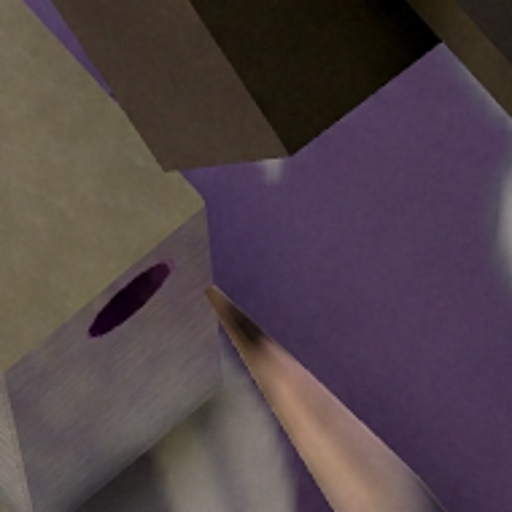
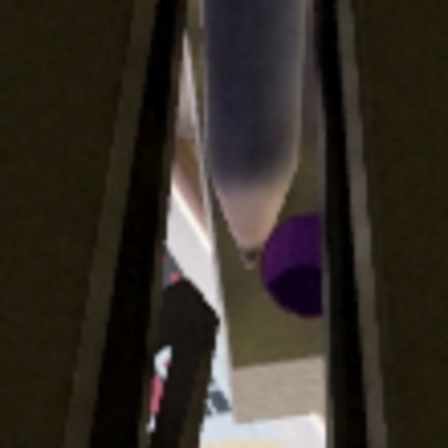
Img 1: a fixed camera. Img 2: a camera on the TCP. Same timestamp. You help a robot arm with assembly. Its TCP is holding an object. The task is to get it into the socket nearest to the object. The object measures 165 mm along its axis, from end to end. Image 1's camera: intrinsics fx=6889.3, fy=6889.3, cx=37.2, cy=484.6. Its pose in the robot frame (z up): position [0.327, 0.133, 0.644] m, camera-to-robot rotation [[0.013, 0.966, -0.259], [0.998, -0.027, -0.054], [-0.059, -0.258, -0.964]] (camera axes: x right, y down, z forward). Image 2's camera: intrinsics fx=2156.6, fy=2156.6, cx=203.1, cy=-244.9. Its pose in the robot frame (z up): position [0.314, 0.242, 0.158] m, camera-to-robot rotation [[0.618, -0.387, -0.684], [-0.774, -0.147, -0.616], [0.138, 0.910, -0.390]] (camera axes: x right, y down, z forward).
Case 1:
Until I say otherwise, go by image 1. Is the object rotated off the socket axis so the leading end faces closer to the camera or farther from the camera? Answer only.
closer

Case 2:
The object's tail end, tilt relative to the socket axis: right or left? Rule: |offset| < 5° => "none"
none

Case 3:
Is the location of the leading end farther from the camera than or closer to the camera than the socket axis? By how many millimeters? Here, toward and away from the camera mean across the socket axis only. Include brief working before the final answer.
Leading end at (208, 288), socket at (130, 299)
Gap along the axis ≈ 3.2 mm
Pushed straight in, it lands at (181, 258)
Its miss has a component of 4.1 px farther from the camera
Scale that way ≈ 3.12 px/mm
Offset = 4.1 / 3.12 = 1.3 mm
Answer: farther, 1.3 mm

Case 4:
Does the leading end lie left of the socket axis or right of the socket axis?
right
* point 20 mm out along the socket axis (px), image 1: (297, 484)
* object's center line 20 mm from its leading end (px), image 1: (368, 486)
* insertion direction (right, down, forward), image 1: [-0.65, -0.73, 0.23]
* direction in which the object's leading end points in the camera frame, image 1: [-0.63, -0.78, 0.05]
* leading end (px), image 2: (251, 262)
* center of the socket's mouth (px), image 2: (311, 265)
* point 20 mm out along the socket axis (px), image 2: (318, 221)
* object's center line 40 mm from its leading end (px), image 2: (252, 54)
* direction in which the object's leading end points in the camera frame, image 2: [0.02, 0.56, 0.83]
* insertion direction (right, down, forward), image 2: [0.02, 0.39, 0.92]
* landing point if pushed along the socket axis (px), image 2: (251, 268)

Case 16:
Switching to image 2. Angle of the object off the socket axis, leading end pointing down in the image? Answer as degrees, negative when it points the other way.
11

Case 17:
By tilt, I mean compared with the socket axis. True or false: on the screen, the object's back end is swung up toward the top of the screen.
True
